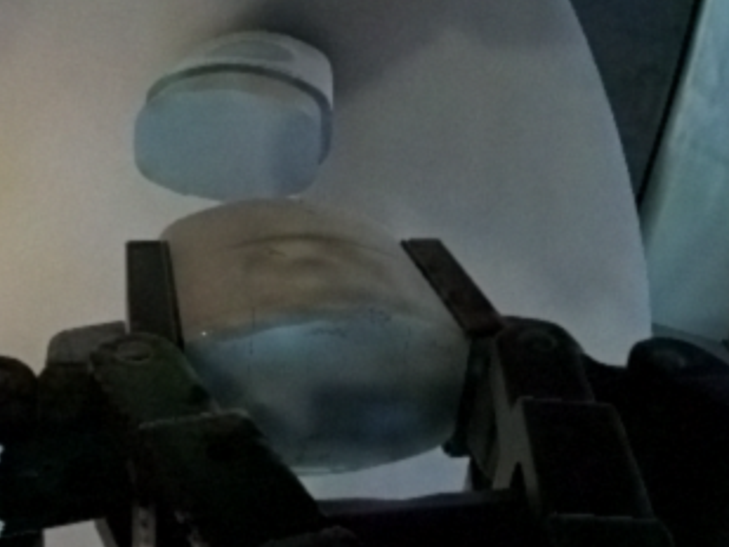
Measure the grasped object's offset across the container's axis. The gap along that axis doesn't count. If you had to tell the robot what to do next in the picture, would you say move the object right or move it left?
I'd say move it left.
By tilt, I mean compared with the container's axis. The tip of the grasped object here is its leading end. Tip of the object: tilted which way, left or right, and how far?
13° to the left
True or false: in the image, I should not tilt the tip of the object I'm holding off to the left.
True
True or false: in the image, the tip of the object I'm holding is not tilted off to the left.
False
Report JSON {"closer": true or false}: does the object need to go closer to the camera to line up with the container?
{"closer": true}
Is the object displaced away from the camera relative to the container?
Yes
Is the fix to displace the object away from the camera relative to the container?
No
